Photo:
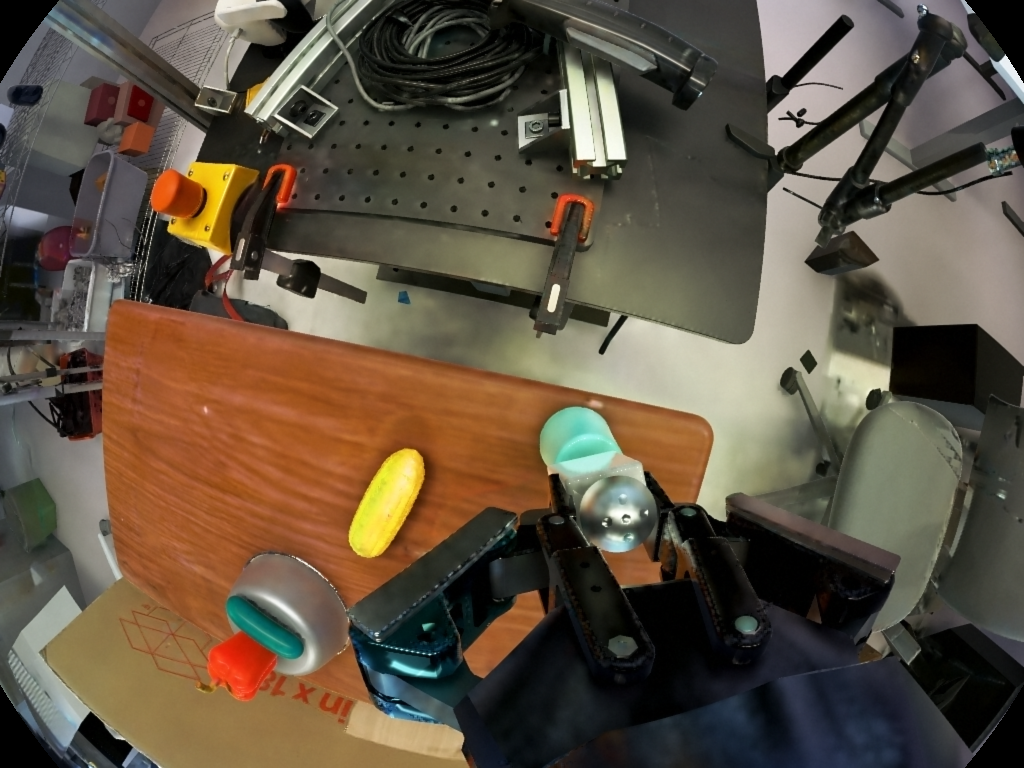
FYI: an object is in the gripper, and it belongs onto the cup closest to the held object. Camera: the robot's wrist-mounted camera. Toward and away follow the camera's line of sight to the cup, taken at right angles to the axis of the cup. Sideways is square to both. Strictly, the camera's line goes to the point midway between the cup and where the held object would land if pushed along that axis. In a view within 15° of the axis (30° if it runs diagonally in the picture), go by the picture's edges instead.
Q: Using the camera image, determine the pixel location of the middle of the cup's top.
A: (590, 469)
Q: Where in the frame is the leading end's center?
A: (587, 491)
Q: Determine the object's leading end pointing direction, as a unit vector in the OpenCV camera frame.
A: [0.03, 0.15, 0.99]
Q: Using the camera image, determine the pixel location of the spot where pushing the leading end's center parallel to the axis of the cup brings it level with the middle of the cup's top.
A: (583, 482)
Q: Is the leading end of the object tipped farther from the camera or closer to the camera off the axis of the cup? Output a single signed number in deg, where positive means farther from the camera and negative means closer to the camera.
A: 12
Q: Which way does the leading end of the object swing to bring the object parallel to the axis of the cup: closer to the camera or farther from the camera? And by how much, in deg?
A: 12 degrees closer
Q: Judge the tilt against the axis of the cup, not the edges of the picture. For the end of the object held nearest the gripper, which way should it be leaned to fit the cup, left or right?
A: left
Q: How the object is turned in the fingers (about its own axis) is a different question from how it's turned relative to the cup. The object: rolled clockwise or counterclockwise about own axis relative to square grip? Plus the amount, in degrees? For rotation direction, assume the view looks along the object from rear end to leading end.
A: 11 degrees counterclockwise
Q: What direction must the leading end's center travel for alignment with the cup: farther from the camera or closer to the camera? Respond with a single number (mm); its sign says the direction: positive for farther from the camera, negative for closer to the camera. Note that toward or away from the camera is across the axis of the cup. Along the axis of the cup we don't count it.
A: -4
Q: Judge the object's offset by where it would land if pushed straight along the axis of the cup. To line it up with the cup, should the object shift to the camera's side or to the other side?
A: the camera's side
